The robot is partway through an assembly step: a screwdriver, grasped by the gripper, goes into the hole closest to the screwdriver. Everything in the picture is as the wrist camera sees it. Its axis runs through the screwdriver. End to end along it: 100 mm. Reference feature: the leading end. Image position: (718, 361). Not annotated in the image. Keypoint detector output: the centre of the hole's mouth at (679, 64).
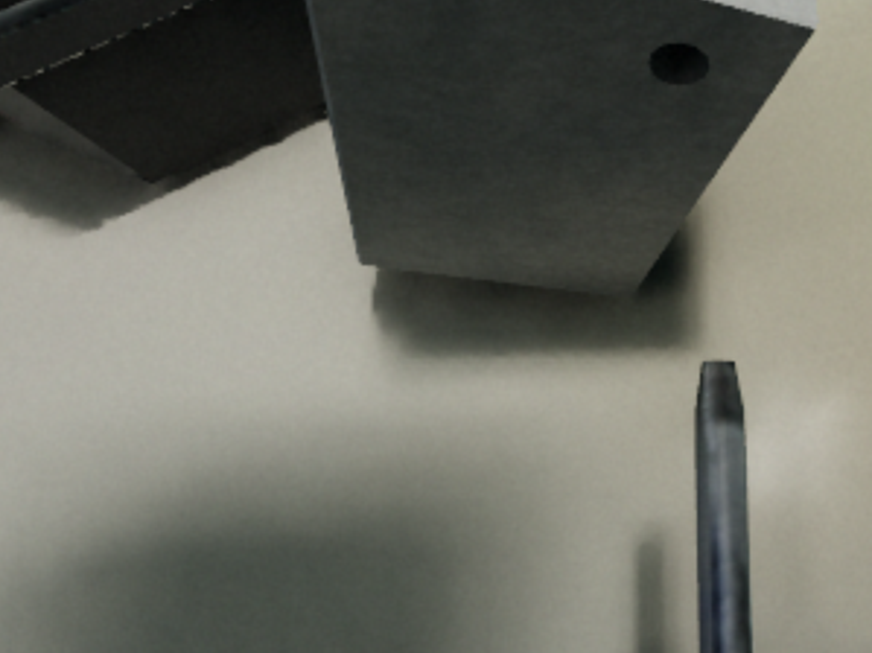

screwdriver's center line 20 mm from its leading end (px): (720, 562)
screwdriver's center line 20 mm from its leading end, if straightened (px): (722, 562)
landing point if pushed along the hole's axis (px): (714, 112)
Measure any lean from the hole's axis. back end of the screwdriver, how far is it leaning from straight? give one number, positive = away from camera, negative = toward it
+3°
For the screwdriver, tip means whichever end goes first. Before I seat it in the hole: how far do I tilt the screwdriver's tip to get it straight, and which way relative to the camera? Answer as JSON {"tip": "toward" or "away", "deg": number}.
{"tip": "away", "deg": 3}
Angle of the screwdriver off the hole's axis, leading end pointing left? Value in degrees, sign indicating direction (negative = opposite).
0
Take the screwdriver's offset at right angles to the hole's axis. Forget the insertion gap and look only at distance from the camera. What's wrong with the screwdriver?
Too far from the camera.
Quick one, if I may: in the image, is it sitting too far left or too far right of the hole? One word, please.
right
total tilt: 3°
